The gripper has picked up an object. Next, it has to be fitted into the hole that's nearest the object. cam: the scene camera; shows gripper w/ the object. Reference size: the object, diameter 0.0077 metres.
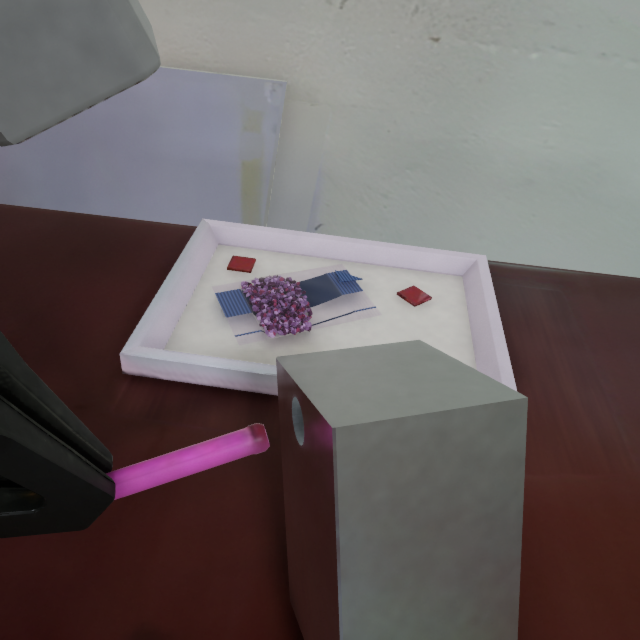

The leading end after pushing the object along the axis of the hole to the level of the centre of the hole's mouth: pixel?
(296, 430)
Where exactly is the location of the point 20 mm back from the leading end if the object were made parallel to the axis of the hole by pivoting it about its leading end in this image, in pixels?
(190, 446)
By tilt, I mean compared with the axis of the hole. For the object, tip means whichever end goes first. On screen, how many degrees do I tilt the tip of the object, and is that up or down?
9.4°, down
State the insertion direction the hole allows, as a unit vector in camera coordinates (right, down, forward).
[0.96, -0.10, 0.27]
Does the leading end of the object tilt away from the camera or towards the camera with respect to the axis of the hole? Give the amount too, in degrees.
towards, 11.0°
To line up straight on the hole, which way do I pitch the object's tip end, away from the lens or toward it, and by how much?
Away from the lens, 11.0°
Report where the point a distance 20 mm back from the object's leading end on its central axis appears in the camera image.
(193, 459)
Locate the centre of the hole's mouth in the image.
(297, 420)
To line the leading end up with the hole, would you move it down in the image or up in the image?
up
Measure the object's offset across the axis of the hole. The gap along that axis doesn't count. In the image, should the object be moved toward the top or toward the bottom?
Top
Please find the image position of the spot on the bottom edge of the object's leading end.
(271, 449)
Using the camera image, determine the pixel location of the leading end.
(266, 435)
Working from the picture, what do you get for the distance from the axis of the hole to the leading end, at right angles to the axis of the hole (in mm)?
4 mm
